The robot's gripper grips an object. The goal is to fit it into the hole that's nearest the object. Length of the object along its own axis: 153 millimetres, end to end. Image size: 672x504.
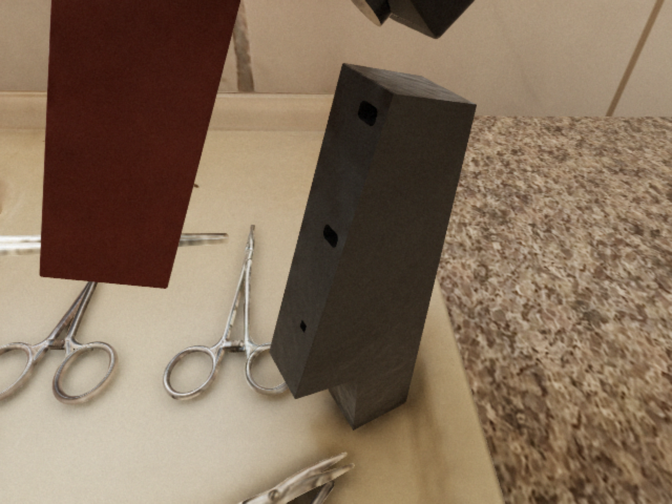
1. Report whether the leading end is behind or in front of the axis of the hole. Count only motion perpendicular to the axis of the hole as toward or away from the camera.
in front
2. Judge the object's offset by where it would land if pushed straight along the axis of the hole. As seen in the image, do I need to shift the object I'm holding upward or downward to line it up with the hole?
downward
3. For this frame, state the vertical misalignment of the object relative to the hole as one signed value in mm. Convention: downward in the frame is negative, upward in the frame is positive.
+1.7 mm
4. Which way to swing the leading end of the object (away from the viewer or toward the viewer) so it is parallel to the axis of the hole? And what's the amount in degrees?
15° away
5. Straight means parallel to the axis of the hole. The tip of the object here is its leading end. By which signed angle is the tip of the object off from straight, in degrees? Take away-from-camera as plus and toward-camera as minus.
-15°
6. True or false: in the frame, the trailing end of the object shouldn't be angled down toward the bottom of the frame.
False
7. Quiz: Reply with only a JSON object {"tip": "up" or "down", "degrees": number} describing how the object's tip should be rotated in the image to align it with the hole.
{"tip": "up", "degrees": 3}
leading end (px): (228, 238)
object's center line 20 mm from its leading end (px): (133, 241)
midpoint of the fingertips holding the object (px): (110, 258)
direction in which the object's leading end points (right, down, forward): [0.94, -0.04, 0.33]
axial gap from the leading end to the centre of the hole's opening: 28.8 mm
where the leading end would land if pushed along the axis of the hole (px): (332, 229)
